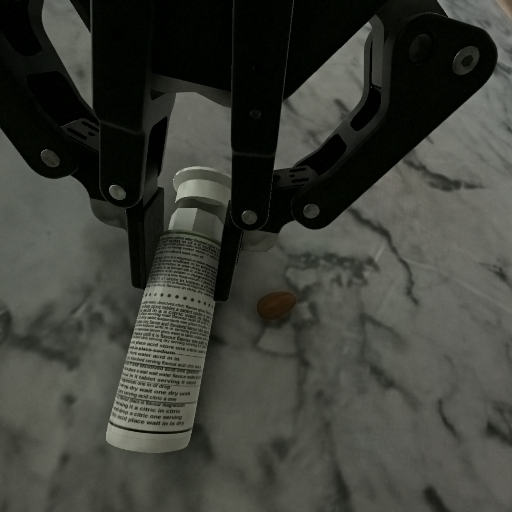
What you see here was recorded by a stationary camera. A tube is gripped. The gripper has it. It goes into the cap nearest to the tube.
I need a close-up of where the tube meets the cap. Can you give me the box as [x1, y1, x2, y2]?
[60, 160, 310, 410]
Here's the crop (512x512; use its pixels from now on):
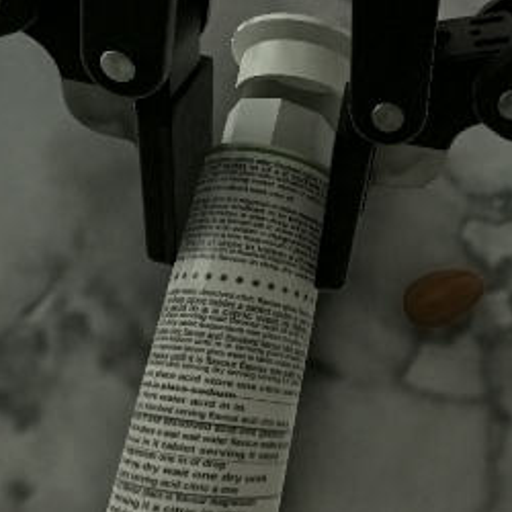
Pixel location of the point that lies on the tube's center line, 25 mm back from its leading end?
(258, 228)
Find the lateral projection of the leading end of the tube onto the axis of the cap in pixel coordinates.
(294, 127)
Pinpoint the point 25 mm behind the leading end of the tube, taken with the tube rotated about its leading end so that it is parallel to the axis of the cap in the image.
(260, 229)
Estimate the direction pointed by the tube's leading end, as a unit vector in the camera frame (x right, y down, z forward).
[0.13, -0.93, 0.35]
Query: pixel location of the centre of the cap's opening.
(298, 108)
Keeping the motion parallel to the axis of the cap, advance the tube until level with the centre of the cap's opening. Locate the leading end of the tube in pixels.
(286, 104)
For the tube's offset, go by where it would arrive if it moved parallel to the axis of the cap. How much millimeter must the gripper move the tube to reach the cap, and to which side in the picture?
2.7 mm to the right
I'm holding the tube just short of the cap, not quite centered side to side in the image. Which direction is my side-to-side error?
Leftward.
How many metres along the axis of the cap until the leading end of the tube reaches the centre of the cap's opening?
0.0049 m
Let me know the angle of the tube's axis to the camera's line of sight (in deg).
64
